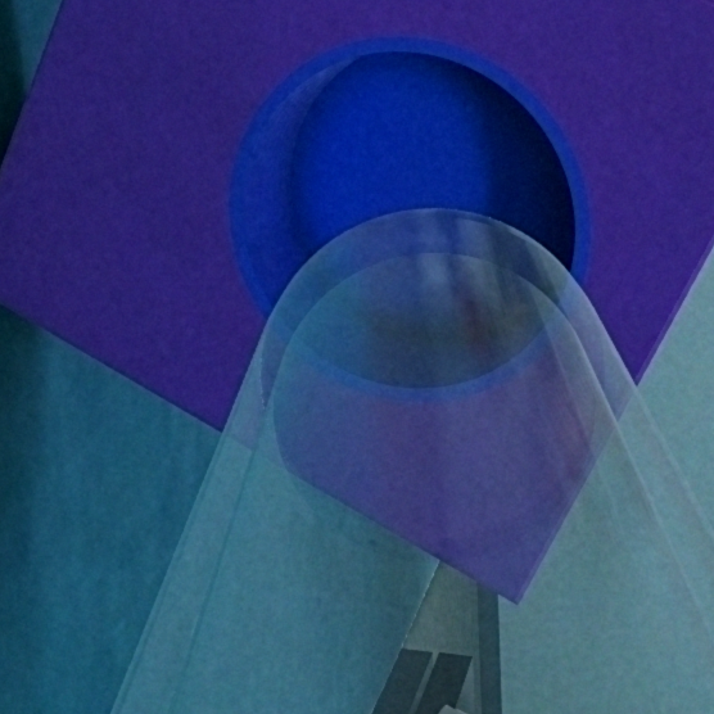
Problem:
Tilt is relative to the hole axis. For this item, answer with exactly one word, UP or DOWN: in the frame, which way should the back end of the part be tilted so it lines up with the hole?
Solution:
DOWN

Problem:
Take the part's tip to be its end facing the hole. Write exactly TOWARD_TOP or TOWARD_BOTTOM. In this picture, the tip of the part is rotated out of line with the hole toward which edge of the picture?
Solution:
TOWARD_BOTTOM

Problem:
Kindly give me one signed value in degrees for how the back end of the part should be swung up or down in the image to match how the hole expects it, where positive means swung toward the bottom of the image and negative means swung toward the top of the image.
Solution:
+2°

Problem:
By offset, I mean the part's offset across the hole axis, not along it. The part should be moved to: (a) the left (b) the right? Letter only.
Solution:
a

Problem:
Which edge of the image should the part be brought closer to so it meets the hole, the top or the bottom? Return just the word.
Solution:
top

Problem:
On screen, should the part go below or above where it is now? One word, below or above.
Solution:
above

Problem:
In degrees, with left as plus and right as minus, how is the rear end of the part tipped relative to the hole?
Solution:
-15°

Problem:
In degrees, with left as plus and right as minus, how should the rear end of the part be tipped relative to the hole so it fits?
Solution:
+15°
